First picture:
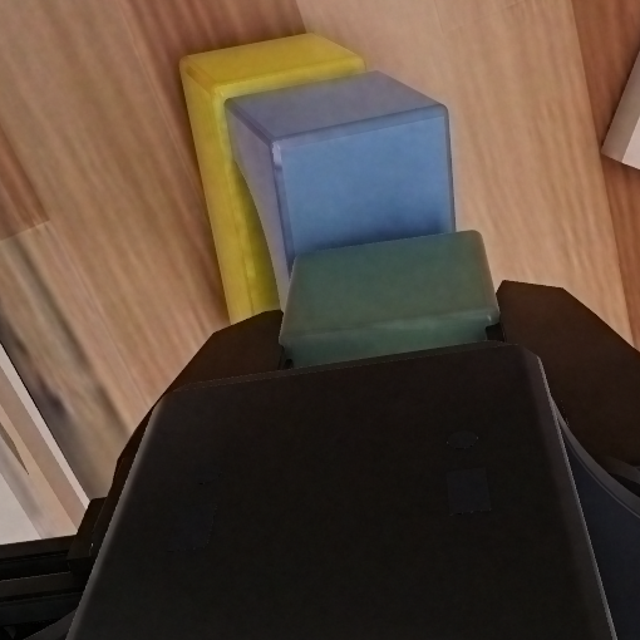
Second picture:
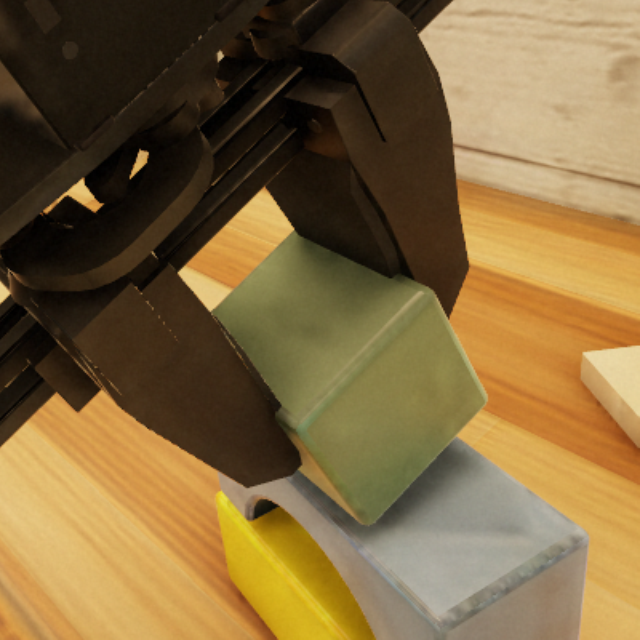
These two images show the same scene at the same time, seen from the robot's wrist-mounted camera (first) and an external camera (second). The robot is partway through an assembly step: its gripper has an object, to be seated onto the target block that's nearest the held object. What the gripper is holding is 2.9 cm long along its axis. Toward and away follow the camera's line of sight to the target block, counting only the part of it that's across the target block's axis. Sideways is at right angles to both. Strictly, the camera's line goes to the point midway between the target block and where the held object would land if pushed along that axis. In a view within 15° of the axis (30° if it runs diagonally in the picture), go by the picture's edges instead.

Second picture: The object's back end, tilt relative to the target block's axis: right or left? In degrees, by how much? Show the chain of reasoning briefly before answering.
Leading end at (364, 417)
20 mm back along its center line: (318, 349)
If it were straight, that would be at (357, 324)
The difference has a component of 39.9 px left
At about 6.69 px/mm, that's 39.9 / 6.69 = 6.0 mm
Its back end leans asin(6.0 / 20) = 17° that way, so its leading end points right
=> Left, 17 degrees
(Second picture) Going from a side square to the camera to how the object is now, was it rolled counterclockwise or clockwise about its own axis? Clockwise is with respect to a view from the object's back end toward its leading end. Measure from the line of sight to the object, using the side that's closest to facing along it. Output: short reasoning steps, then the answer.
Across its leading end, its midline runs from (305, 477) to (420, 358)
Square to the camera, that would run from (289, 457) to (441, 375)
So it's rolled about 19° counterclockwise
=> Counterclockwise
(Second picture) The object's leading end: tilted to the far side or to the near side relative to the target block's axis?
Far side
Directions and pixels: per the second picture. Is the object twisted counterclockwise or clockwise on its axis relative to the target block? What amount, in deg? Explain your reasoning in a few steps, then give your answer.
Across its leading end, its midline runs from (305, 477) to (420, 358)
Matched to the target block, that would run from (303, 475) to (424, 360)
So it's rolled about 3° counterclockwise
=> Counterclockwise, 3 degrees
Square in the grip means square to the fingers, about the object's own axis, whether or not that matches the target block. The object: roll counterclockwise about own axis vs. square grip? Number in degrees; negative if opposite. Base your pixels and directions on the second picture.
-1
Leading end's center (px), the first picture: (399, 320)
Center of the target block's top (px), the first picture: (382, 300)
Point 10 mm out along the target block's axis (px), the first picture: (405, 325)
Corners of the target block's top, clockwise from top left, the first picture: (269, 140), (451, 104), (472, 428), (320, 476)
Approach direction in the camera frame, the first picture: [-0.40, -0.41, 0.82]
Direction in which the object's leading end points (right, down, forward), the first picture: [-0.03, -0.46, 0.89]
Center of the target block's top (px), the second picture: (365, 448)
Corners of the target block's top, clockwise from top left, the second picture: (199, 388), (316, 330), (595, 531), (439, 630)
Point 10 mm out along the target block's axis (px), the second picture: (362, 405)
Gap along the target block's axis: 7.4 mm
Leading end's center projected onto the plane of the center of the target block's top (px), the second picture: (366, 449)
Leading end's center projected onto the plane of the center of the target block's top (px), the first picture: (382, 302)
